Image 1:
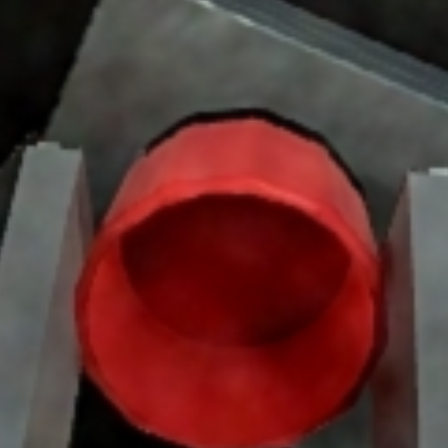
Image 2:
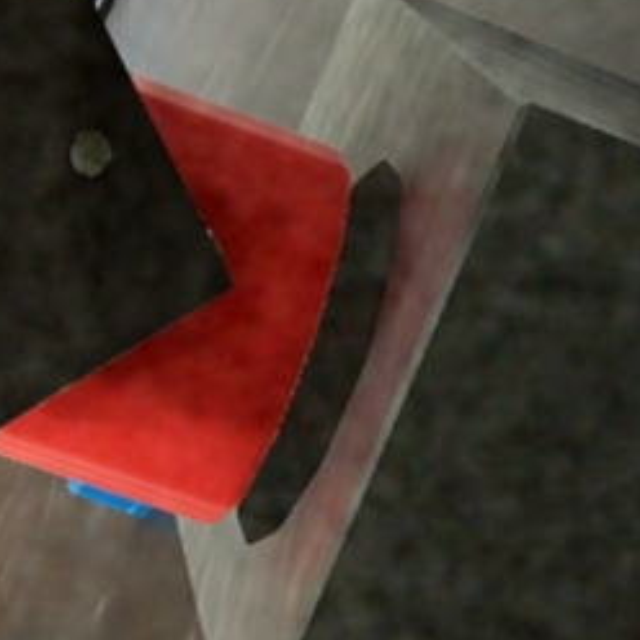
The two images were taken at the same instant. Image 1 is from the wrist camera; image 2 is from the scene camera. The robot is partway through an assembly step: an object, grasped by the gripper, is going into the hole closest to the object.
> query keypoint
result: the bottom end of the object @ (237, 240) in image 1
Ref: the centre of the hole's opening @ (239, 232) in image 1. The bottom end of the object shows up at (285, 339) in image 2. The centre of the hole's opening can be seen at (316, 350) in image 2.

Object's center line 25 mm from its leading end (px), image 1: (232, 312)
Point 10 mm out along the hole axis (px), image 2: (214, 313)
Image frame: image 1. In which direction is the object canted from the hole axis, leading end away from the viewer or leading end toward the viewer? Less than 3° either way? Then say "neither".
neither
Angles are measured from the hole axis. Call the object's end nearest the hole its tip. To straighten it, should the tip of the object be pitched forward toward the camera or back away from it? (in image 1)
The tip should be pitched forward toward the camera.
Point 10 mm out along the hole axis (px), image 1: (232, 257)
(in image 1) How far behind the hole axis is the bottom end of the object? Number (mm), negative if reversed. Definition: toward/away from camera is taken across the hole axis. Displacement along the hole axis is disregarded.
0.0
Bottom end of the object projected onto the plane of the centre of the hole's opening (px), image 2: (316, 350)
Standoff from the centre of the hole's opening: 3.1 mm
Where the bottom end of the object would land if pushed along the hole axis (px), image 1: (240, 232)
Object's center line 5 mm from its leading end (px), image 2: (233, 321)
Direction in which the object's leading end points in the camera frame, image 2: [0.93, 0.32, 0.17]
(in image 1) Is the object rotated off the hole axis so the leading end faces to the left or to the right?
Left
